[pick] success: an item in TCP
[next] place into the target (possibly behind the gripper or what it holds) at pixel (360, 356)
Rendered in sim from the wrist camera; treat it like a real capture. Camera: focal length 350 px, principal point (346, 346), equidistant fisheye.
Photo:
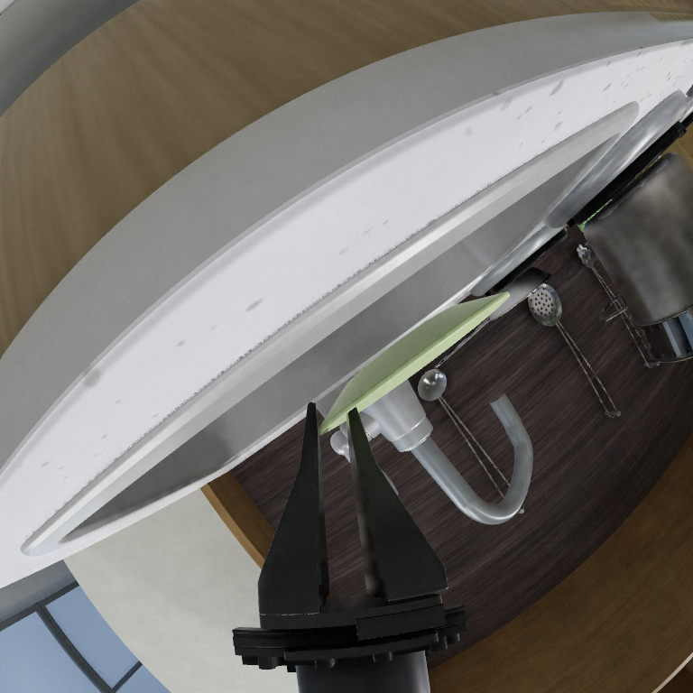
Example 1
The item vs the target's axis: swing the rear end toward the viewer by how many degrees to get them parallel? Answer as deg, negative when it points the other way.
-4
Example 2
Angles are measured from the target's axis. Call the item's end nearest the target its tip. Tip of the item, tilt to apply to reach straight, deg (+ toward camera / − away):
4°
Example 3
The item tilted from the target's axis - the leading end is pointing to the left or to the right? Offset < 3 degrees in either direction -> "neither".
neither
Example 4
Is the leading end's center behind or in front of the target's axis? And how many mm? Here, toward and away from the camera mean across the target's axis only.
Unclear from this view: probably between 5 mm behind and 21 mm behind. A closer look or another angle would help.
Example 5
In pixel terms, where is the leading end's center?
(402, 348)
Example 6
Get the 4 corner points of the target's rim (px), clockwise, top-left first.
(46, 551), (629, 125), (491, 270), (226, 465)
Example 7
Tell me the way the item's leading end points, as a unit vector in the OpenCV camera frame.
[-0.57, -0.80, 0.20]
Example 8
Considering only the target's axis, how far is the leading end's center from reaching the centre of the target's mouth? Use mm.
7 mm
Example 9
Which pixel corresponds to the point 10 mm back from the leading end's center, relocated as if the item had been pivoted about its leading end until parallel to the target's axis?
(416, 367)
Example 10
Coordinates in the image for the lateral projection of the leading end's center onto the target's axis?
(371, 370)
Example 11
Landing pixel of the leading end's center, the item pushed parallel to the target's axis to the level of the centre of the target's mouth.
(392, 335)
